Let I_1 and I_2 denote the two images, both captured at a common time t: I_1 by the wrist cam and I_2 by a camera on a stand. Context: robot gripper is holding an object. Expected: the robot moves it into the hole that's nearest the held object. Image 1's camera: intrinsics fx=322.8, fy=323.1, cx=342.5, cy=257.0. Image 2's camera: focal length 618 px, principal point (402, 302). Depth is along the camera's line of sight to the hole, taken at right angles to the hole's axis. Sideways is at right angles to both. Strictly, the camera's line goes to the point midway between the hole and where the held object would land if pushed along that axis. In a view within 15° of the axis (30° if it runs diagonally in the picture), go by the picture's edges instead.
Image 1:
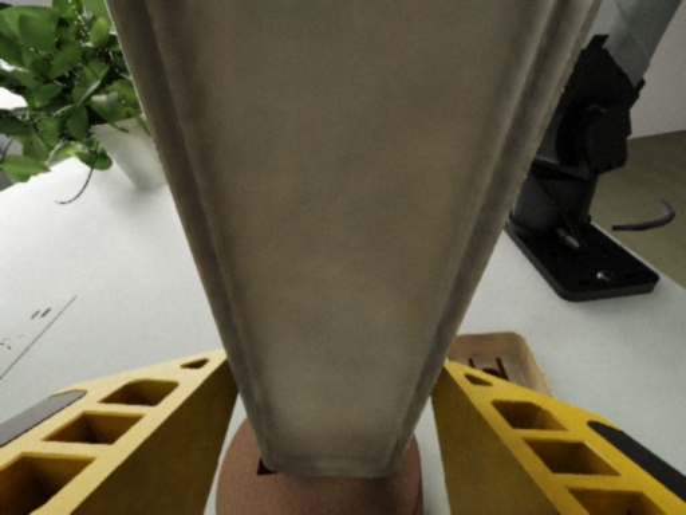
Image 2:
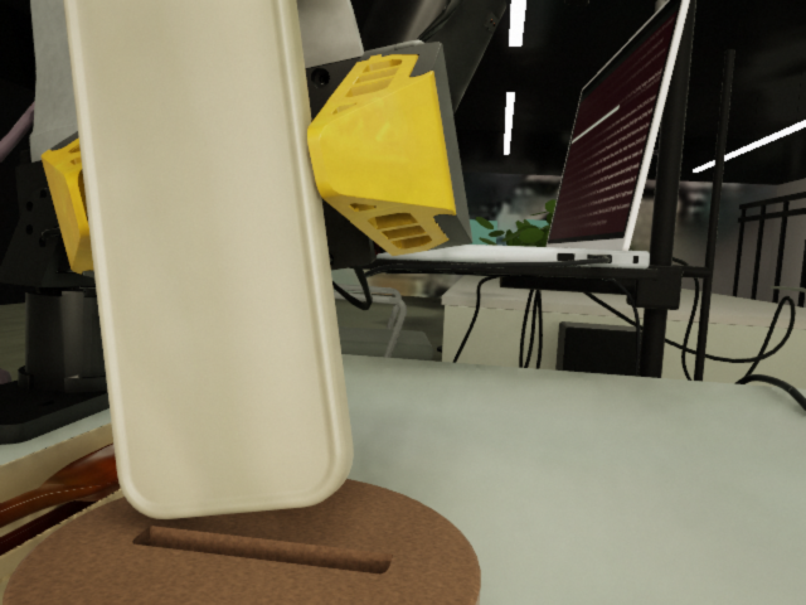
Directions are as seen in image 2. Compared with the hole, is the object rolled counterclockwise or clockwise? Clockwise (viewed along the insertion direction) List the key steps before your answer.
Across its leading end, its midline runs from (152, 519) to (328, 505)
Matched to the hole, that would run from (150, 521) to (329, 503)
So it's rolled about 3° clockwise
So: Clockwise
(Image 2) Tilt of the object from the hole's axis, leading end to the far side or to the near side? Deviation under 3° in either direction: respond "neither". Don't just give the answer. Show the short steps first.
If it were straight, the object would be seen about 67° from end-on
It's seen about 76° from end-on
Its upper end leans 76 - 67 = 9° to the far side, so its leading end points to the near side
So: Near side
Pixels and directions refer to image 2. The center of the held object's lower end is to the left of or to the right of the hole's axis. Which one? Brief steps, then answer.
Leading end at (238, 512), hole at (261, 548)
Gap along the axis ≈ 4.8 mm
Pushed straight in, it lands at (237, 533)
Its miss has a component of 24.9 px left
Scale that way ≈ 4.68 px/mm
Offset = 24.9 / 4.68 = 5.3 mm
So: Left
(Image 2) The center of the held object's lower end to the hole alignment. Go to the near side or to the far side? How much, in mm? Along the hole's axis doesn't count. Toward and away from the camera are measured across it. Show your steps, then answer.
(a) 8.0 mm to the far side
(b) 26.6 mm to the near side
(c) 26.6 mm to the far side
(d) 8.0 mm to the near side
Image 2: leading end at (238, 512), hole at (261, 548)
Image 1: leading end at (331, 466), hole at (316, 459)
Let g be the gap along the axis, d the offset away from image 2's camera, and s the offset to the right in image 2
s ≈ -5.3 mm
In image 2 it looks 7.8 mm out along the axis: 0.9 g + 0.44 d + 0.01 s = 7.8
In image 1 it looks -5.7 mm out along the axis: 0.44 g - 0.89 d + 0.13 s = -5.7
Solving: g = 4.8 mm, d = 8.0 mm
So: d
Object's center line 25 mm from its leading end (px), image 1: (332, 444)
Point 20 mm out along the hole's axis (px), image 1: (307, 438)
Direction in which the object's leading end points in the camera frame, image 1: [-0.04, 0.76, 0.65]
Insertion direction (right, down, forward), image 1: [0.16, 0.80, 0.57]
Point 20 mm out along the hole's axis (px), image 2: (265, 458)
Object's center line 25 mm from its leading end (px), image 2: (225, 401)
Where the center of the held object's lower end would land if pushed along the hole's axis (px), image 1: (333, 471)
